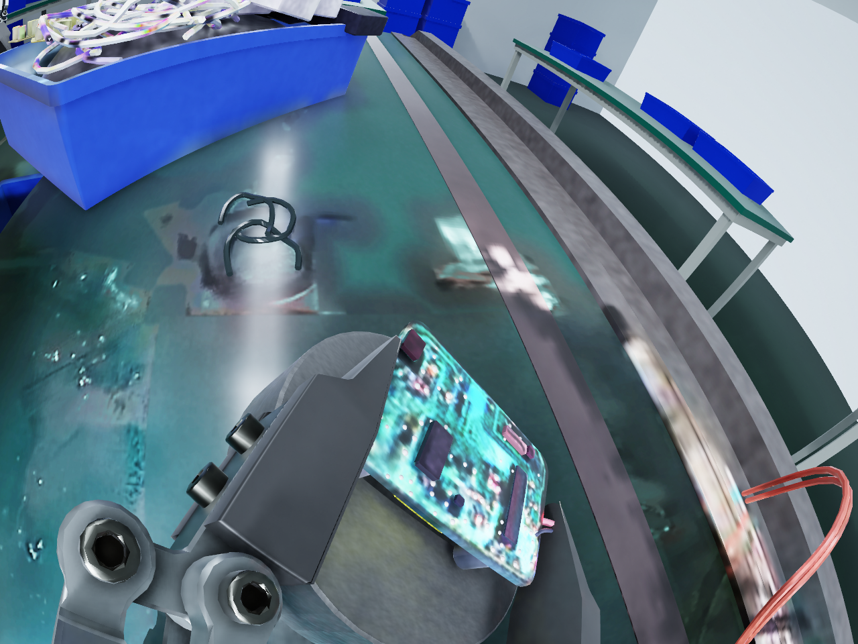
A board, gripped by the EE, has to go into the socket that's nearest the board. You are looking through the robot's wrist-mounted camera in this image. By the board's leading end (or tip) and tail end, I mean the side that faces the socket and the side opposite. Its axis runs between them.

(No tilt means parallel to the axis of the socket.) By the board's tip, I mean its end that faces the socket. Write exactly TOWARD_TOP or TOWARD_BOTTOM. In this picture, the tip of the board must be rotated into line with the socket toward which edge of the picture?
TOWARD_BOTTOM
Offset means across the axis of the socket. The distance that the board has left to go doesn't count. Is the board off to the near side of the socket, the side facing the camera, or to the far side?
near
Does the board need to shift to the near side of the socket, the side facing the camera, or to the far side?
far
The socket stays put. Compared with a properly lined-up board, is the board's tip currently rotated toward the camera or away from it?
The tip is rotated 5° away from the camera.
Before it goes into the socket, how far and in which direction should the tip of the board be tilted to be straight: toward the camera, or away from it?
5° toward the camera
